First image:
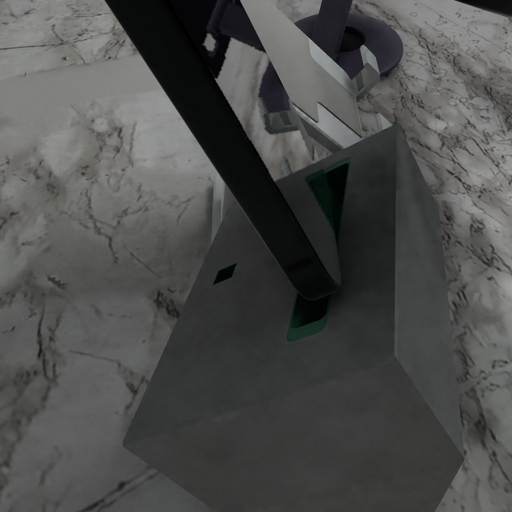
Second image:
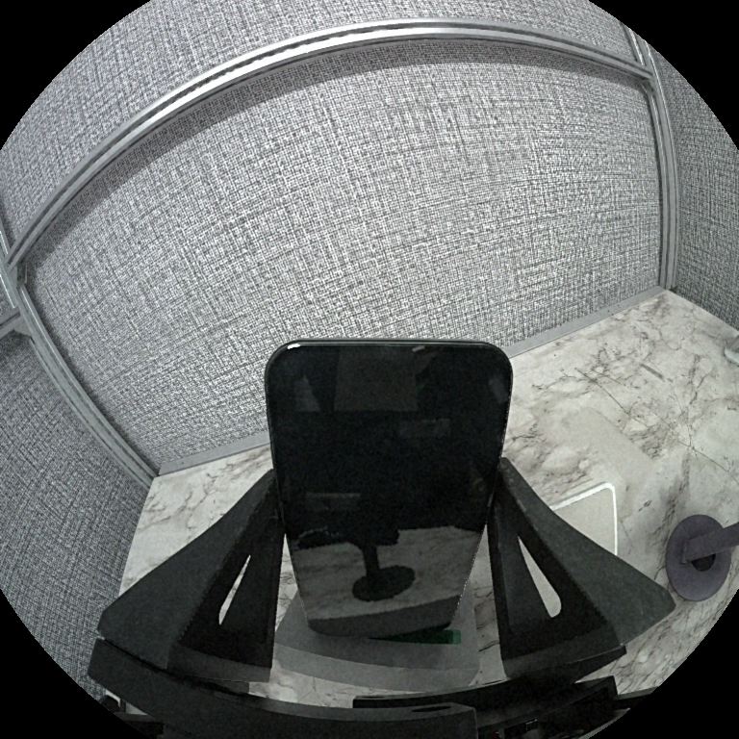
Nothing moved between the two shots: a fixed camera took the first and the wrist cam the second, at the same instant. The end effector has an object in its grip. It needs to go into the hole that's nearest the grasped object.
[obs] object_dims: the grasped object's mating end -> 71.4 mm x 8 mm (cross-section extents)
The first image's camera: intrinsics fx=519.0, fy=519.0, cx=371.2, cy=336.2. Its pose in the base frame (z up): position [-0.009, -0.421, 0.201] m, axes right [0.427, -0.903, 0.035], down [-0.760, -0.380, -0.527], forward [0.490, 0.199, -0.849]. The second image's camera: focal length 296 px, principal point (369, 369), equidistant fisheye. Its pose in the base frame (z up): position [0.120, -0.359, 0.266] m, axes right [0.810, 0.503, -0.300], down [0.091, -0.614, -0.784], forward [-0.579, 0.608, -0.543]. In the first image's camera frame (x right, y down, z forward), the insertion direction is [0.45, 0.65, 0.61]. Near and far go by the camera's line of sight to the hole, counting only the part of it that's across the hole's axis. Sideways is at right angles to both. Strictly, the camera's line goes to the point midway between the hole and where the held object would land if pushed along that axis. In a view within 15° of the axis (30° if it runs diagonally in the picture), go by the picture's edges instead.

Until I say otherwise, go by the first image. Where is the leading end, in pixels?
(322, 233)
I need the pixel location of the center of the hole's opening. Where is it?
(324, 231)
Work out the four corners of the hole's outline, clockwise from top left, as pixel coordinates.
(323, 173), (349, 161), (325, 317), (289, 330)
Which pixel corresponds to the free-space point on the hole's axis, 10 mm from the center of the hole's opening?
(304, 201)
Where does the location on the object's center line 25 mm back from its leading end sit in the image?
(274, 147)
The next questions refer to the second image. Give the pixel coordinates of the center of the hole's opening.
(383, 633)
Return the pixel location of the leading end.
(380, 632)
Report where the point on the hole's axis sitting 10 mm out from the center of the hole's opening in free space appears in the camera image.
(384, 624)
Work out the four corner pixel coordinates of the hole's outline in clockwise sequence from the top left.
(318, 616), (453, 630), (453, 643), (313, 628)
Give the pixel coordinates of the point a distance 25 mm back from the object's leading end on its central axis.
(381, 610)
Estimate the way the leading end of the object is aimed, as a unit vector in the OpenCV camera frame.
[-0.01, 0.98, 0.20]
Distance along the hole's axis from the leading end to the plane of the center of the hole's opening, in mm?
0.7 mm
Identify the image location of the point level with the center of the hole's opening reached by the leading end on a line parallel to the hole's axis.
(380, 633)
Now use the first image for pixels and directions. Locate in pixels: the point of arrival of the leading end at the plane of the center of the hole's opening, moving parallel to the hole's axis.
(323, 235)
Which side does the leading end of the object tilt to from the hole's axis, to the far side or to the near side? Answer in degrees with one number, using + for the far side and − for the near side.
+1
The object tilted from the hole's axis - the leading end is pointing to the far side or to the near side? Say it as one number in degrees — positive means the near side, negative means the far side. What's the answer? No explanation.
-1
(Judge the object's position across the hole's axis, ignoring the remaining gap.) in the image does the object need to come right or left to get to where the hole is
right
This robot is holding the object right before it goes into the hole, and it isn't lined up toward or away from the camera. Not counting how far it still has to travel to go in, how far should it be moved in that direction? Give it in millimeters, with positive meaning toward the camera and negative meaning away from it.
-1.7 mm
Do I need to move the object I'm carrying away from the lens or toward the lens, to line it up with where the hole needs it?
I need to move it away from the lens.
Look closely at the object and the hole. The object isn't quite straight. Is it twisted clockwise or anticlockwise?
anticlockwise
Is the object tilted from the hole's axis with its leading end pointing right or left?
left
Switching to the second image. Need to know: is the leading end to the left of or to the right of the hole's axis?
left
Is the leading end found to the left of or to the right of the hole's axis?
left
